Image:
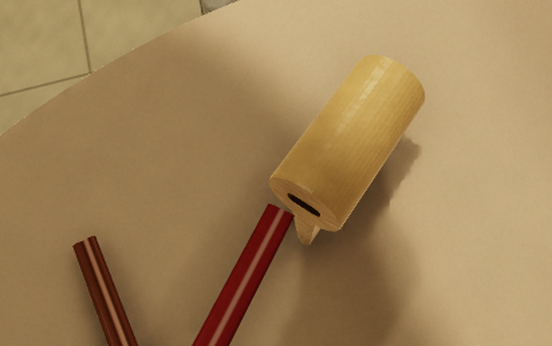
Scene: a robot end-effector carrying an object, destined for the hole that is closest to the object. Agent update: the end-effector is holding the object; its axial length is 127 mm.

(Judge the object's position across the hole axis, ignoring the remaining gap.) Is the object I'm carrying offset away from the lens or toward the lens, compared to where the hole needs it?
It's offset toward the lens.
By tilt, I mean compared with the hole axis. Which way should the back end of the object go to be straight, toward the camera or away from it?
Away from the camera, by 4°.
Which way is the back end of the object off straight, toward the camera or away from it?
Toward the camera, by 4°.
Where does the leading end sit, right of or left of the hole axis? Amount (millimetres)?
left, 3.1 mm
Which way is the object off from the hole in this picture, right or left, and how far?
Left, 3.1 mm
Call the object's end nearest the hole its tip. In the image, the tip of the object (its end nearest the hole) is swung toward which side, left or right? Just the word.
left
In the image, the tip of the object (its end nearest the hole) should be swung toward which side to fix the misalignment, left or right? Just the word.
right
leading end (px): x=281, y=210
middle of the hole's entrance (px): x=303, y=204
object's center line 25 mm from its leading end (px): x=221, y=324
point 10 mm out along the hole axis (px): x=276, y=243
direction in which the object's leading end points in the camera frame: [0.44, -0.79, 0.43]
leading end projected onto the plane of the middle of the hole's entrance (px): x=293, y=193
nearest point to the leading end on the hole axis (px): x=292, y=221
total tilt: 9°
